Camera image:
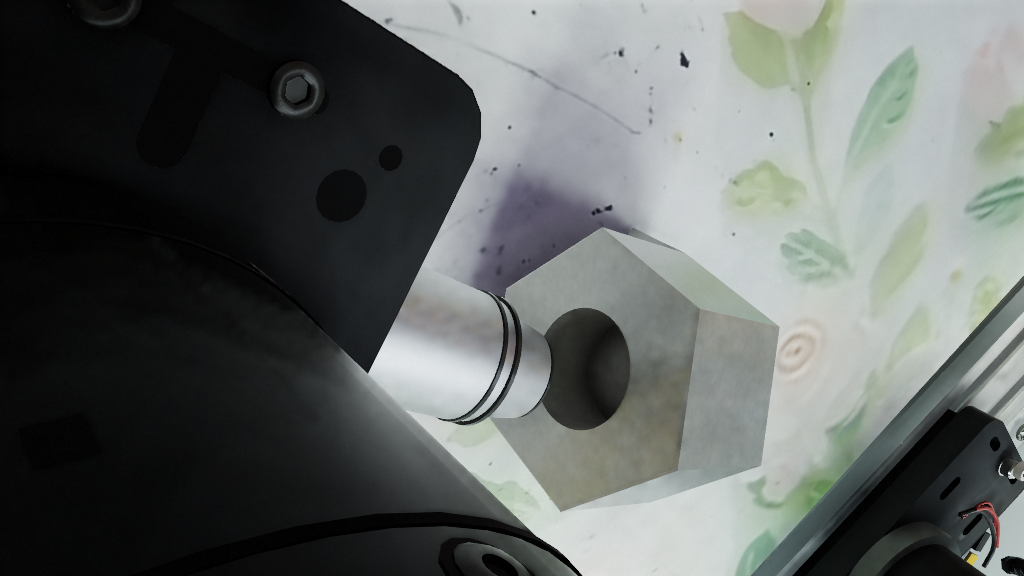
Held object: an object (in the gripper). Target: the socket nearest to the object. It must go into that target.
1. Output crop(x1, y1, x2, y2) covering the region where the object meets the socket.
crop(340, 140, 690, 490)
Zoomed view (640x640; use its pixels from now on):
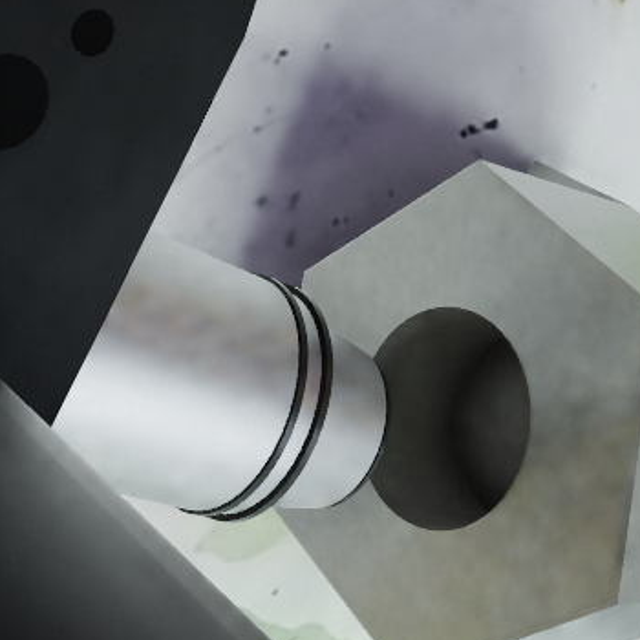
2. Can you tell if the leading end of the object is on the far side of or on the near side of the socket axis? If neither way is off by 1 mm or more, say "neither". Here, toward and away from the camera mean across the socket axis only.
Far side
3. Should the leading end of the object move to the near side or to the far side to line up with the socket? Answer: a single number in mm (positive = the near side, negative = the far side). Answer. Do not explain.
3
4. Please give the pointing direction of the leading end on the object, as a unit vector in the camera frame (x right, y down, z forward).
[0.75, 0.31, 0.59]
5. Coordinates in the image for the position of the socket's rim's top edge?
(448, 306)
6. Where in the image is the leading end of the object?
(336, 428)
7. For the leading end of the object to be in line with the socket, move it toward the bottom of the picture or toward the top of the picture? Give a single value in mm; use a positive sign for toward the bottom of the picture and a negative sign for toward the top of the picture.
-3
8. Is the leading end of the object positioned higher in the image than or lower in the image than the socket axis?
Lower
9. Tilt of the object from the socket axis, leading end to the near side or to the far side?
Near side
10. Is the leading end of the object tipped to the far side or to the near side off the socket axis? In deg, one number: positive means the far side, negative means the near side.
-6
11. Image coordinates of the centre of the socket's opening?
(439, 417)
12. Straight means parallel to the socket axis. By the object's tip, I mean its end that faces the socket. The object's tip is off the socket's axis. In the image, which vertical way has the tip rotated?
Down
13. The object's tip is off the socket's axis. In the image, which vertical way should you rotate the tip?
Up
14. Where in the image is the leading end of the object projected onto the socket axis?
(350, 408)
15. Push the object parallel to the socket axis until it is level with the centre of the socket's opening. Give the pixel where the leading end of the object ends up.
(425, 435)
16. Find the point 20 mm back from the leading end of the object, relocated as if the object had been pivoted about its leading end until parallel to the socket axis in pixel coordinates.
(236, 420)
